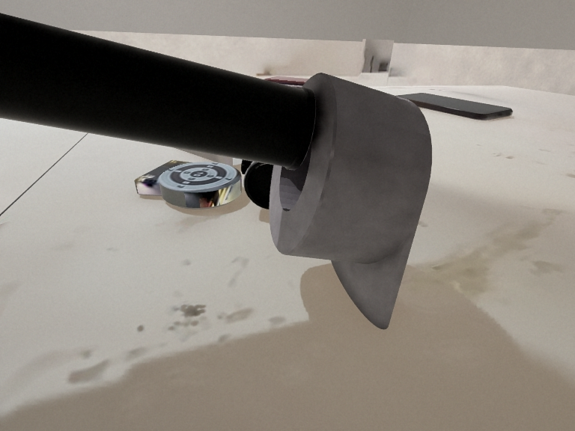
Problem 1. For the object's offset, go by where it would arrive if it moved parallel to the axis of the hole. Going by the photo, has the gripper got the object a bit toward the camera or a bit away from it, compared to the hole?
A bit toward the camera, 3 mm.
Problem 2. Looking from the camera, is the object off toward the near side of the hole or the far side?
Near side
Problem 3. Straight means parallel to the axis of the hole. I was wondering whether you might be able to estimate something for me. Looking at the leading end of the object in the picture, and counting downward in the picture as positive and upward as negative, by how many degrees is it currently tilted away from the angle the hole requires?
-1.9°
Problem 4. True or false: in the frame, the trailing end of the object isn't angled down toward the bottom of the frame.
False
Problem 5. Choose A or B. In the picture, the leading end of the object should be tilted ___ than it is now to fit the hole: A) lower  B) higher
A
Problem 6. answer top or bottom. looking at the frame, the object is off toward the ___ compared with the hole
top
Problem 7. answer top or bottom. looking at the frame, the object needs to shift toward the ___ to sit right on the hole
bottom
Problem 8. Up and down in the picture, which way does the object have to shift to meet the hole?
Down
